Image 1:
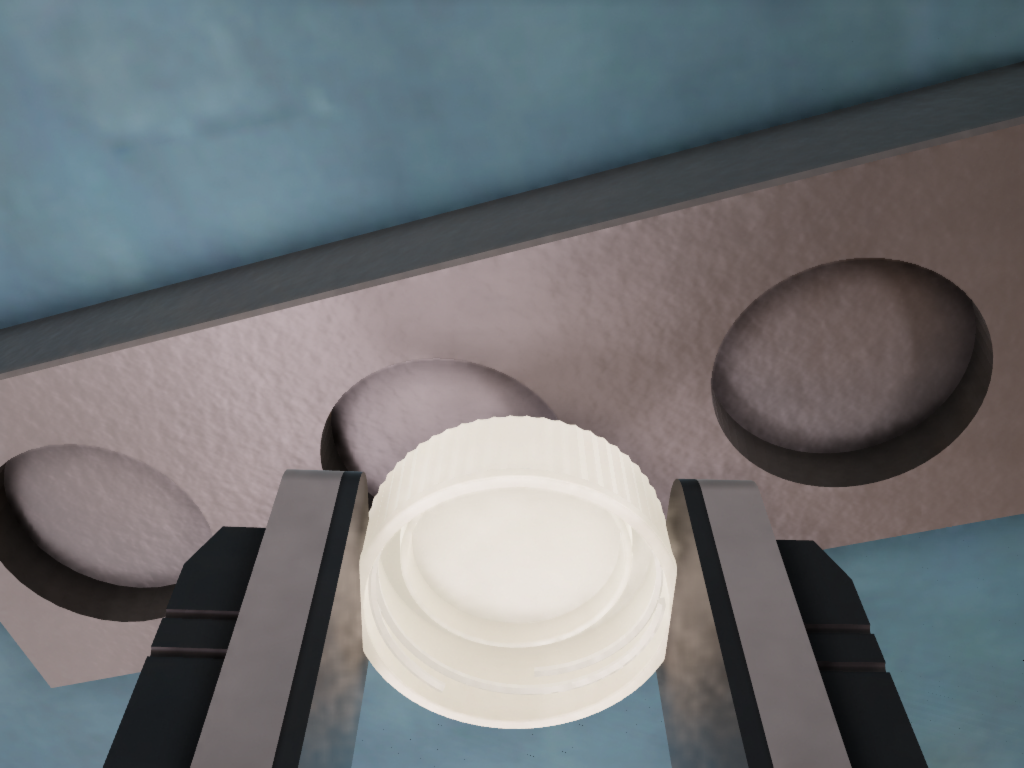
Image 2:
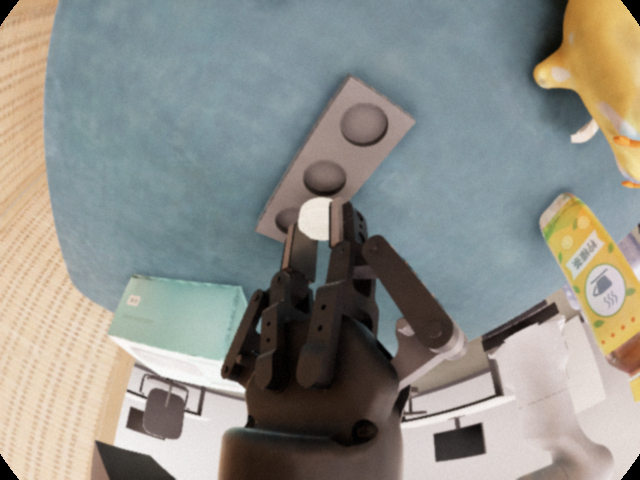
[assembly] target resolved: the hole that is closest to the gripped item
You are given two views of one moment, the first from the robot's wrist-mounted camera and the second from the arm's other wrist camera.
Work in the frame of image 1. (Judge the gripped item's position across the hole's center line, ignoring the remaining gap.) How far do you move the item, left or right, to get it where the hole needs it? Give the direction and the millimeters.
8.5 mm left
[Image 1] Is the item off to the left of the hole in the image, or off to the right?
It's off to the right.
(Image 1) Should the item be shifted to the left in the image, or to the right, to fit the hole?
It should be shifted to the left.
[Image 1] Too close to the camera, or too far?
Too close.
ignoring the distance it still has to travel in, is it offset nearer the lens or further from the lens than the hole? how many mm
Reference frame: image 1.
nearer the lens, 9.7 mm
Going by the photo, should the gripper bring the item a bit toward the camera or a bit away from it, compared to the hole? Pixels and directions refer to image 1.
A bit away from the camera, 9.7 mm.
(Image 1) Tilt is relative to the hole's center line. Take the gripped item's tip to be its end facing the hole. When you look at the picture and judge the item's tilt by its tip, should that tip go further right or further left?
The tip should go further right.
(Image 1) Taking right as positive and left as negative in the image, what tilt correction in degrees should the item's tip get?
3°
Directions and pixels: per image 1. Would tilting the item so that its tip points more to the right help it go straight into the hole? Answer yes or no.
yes
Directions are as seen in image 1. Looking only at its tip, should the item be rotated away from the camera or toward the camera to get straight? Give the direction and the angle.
Toward the camera, 4°
